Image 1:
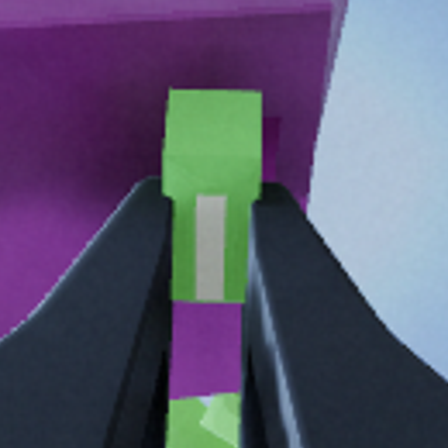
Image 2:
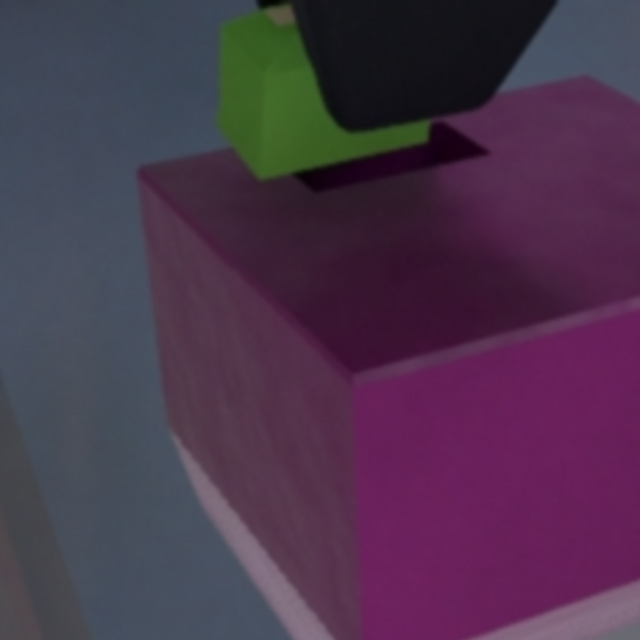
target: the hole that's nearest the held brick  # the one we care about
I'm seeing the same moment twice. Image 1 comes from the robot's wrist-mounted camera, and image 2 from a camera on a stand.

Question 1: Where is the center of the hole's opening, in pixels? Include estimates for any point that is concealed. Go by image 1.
(225, 195)

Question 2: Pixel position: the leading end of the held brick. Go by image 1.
(213, 164)

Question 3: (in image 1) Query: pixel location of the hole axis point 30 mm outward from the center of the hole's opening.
(311, 419)

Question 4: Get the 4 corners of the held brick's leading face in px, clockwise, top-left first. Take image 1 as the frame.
(169, 89), (260, 91), (254, 234), (169, 231)

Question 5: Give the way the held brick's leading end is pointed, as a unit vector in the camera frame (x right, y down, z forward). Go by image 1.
[-0.02, -0.50, 0.87]

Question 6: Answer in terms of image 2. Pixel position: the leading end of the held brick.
(323, 135)

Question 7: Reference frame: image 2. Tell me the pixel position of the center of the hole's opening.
(381, 155)

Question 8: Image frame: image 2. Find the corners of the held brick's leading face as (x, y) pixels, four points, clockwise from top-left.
(217, 128), (382, 93), (427, 141), (259, 180)

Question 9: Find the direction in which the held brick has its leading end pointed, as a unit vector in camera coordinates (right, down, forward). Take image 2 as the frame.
[-0.11, 0.66, 0.74]

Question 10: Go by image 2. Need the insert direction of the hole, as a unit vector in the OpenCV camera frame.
[0.02, 0.80, 0.59]

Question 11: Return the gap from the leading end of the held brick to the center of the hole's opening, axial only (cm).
0.40 cm

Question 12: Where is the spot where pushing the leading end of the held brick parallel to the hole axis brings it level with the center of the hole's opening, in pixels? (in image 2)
(325, 179)

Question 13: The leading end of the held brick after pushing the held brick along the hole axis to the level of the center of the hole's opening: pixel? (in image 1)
(204, 139)

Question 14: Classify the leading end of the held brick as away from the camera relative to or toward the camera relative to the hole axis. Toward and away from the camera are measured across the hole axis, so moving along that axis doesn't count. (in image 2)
toward

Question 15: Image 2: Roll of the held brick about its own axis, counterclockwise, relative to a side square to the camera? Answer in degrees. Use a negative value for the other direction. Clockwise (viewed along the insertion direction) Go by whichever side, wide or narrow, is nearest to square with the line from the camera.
31

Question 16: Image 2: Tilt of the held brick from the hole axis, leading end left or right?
left

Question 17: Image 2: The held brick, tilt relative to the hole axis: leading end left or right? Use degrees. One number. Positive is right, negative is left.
-7

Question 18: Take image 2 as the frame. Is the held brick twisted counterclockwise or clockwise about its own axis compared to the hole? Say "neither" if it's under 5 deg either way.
neither

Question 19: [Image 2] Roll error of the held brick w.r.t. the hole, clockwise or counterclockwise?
counterclockwise

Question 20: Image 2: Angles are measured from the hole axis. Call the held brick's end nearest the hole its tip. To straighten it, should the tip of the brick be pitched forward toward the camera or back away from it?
The tip should be pitched forward toward the camera.
